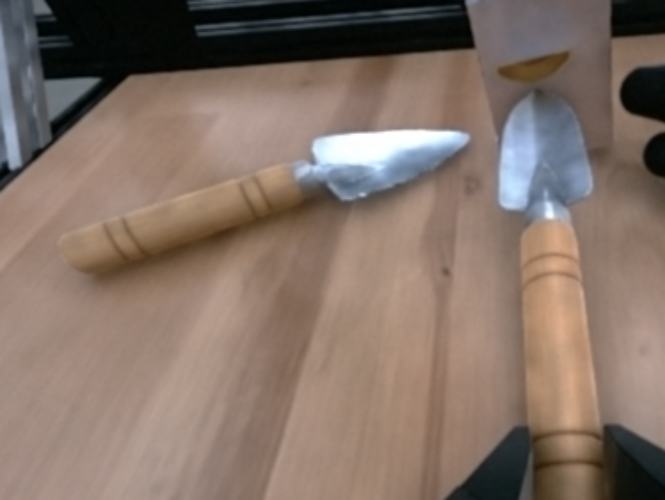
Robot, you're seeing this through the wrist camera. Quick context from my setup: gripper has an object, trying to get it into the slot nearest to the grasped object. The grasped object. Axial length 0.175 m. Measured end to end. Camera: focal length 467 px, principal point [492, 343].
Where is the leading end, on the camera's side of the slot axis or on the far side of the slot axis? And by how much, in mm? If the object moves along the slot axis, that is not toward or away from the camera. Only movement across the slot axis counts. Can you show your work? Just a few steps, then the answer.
Leading end at [536, 88], slot at [534, 70]
Gap along the axis ≈ 1.4 mm
Pushed straight in, it lands at [535, 87]
Its miss has a component of 16.7 px away from the camera
Scale that way ≈ 2.62 px/mm
Offset = 16.7 / 2.62 = 6.4 mm
Answer: 6.4 mm to the far side
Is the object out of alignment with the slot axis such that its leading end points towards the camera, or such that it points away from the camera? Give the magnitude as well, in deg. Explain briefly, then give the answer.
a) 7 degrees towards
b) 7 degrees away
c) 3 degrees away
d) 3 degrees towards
Leading end at [536, 88]
50 mm back along its center line: [542, 170]
If it were straight, that would be at [543, 154]
The difference has a component of 16.3 px away from the camera
At about 2.65 px/mm, that's 16.3 / 2.65 = 6.2 mm
Its rear end leans asin(6.2 / 50) = 7° that way, so its leading end points towards the camera
Answer: a
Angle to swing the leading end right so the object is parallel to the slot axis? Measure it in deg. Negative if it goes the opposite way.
-1
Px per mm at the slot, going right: 2.6
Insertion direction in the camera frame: [0.00, -0.78, 0.62]
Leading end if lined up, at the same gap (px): [534, 72]
